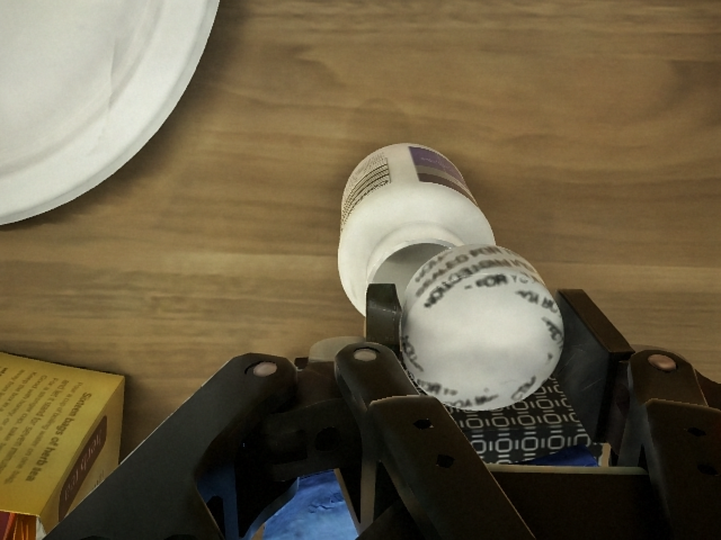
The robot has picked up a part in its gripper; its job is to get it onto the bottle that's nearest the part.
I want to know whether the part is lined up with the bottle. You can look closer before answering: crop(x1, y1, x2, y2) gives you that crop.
crop(300, 140, 690, 530)
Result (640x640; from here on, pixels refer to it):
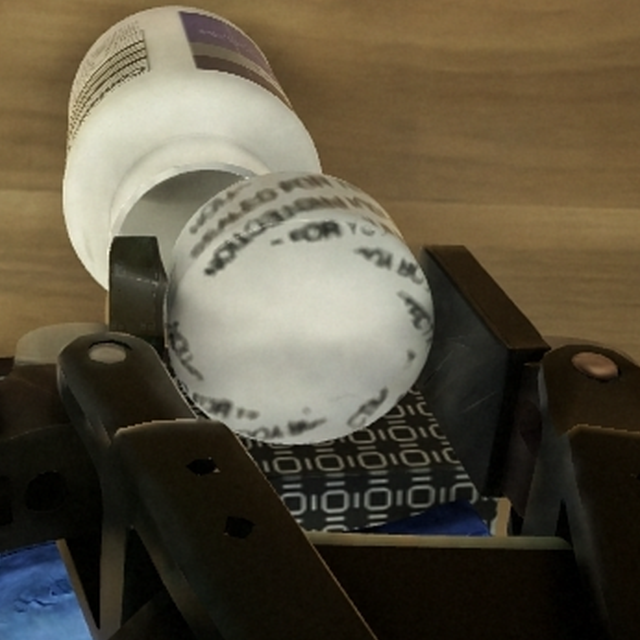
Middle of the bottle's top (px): [205, 252]
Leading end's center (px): [286, 278]
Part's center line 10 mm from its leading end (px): [296, 311]
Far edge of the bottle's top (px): [229, 334]
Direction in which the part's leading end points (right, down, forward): [0.00, -0.43, 0.90]
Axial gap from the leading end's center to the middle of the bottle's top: 3.0 mm
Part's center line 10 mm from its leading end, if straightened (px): [296, 308]
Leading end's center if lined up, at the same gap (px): [206, 260]
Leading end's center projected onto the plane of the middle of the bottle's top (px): [283, 270]
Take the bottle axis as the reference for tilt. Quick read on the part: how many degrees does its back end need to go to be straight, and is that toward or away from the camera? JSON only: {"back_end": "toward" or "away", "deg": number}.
{"back_end": "toward", "deg": 3}
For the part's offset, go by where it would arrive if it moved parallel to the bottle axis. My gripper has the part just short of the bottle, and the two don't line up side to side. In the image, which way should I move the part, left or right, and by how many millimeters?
Left, 11.1 mm
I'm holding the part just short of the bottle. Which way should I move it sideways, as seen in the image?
Left.
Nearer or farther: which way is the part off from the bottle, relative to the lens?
Farther
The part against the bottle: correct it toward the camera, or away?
toward the camera
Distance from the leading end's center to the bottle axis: 12.9 mm
